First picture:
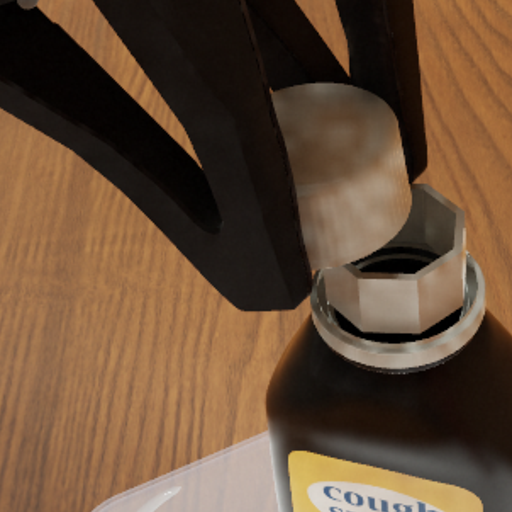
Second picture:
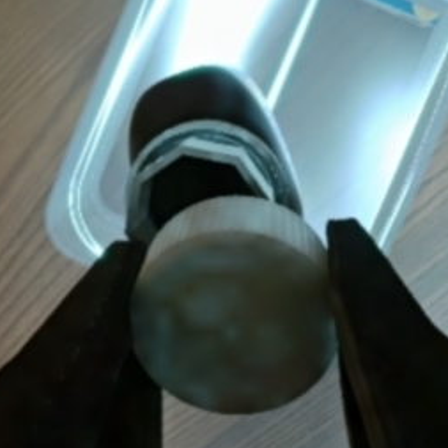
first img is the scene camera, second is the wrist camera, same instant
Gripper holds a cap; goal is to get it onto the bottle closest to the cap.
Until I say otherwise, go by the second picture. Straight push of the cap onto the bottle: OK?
No. Swing the cap's tail end 6° towards the camera, pivoting on its leading end. Move the cap 9.0 mm left and 7.5 mm towards the camera. Then push it straight on.
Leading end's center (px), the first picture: (320, 210)
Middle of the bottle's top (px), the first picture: (393, 229)
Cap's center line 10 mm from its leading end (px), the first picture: (310, 161)
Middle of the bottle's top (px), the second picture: (197, 220)
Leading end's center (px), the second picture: (238, 285)
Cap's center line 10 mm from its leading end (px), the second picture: (235, 314)
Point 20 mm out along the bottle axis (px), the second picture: (181, 253)
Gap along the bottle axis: 3.9 mm
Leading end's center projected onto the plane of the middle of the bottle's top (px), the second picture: (239, 278)
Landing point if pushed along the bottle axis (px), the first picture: (322, 227)

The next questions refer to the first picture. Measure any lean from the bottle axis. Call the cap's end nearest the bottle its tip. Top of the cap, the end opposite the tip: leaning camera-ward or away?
Away

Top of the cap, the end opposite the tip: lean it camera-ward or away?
Camera-ward

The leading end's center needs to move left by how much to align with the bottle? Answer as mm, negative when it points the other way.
-11.5
